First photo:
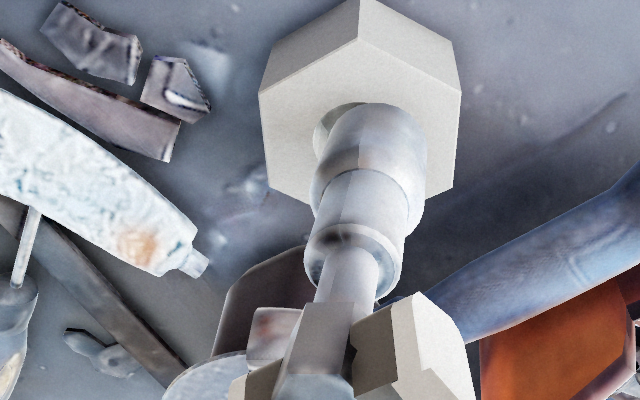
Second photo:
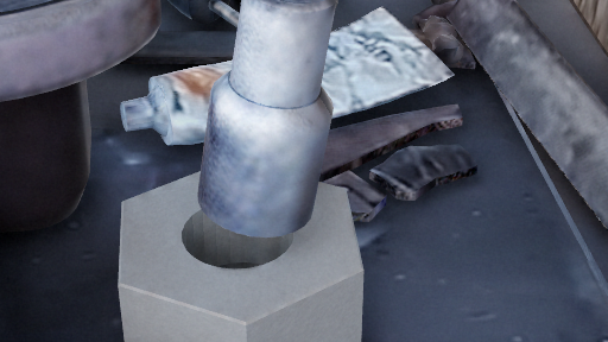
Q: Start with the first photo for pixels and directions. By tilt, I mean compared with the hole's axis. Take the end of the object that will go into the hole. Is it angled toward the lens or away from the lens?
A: Away from the lens

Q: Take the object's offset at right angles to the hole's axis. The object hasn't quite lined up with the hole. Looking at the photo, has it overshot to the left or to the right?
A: It has overshot to the right.

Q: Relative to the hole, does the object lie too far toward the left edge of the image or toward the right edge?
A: It lies too far toward the right edge.

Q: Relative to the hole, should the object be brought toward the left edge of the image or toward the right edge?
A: It should be brought toward the left edge.

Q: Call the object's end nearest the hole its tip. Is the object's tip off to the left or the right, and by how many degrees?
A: The right, 5°

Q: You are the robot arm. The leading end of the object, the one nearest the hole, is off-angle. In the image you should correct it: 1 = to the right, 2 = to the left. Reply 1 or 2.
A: 2

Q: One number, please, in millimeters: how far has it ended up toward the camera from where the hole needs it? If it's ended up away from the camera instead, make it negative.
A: +9 mm

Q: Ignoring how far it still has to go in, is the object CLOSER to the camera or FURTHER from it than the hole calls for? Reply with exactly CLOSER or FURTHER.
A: CLOSER
